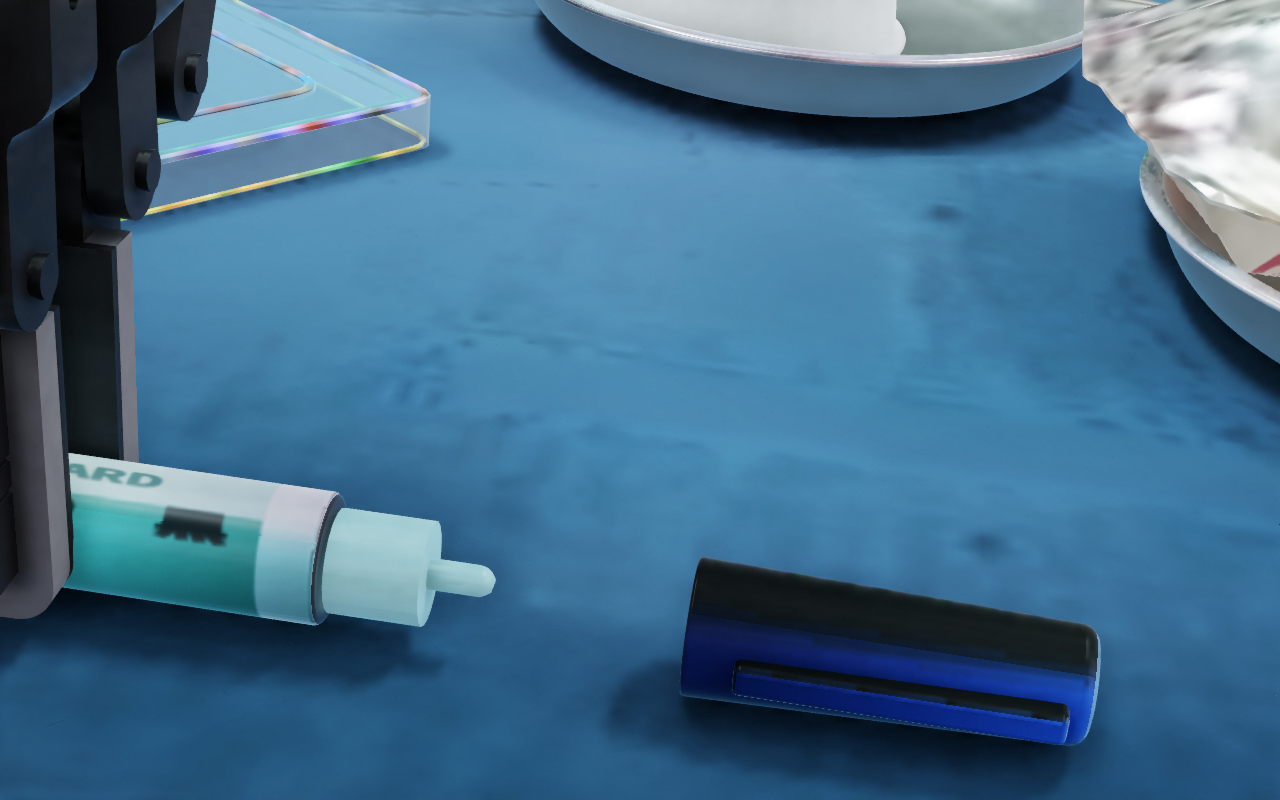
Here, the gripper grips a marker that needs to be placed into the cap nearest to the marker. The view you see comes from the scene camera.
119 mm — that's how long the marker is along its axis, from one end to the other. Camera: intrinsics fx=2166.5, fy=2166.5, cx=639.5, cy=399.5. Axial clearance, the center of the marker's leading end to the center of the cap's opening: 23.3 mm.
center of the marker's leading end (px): (495, 583)
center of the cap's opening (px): (690, 625)
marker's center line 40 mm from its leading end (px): (165, 535)
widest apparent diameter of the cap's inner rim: 119 px
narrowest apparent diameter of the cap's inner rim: 7 px
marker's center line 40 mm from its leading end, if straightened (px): (165, 534)
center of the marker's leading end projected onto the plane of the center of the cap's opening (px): (692, 613)
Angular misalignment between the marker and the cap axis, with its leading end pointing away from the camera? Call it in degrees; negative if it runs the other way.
0
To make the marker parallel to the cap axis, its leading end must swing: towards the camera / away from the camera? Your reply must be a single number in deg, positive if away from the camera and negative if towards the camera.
0
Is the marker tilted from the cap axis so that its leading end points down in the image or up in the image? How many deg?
0 degrees
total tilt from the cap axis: 0 degrees
